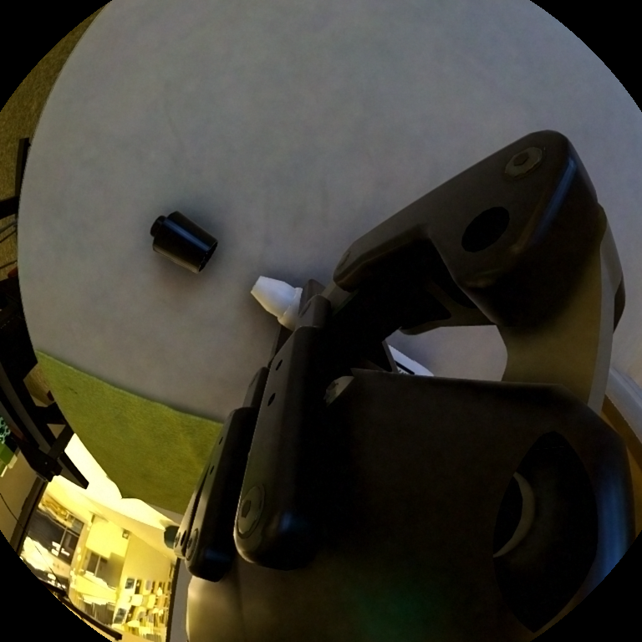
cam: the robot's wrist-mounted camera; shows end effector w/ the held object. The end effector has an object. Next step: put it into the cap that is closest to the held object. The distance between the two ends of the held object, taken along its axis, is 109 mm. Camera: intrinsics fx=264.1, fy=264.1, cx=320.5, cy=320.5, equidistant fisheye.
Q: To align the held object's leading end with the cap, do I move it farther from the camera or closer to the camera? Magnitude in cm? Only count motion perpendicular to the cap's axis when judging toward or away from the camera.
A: Can't tell exactly from this view: somewhere between 0.40 cm closer and 0.90 cm farther. A closer look or another angle would help.
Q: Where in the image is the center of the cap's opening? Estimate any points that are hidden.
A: [208, 256]
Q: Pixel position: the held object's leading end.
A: [255, 284]
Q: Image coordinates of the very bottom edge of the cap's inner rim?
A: [199, 272]
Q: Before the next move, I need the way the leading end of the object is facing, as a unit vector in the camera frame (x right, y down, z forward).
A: [-0.81, -0.49, -0.33]
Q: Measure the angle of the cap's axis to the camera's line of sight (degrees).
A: 81°
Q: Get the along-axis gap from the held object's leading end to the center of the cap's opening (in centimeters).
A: 2.34 cm
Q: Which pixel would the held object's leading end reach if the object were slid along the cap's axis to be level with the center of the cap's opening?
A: [209, 255]
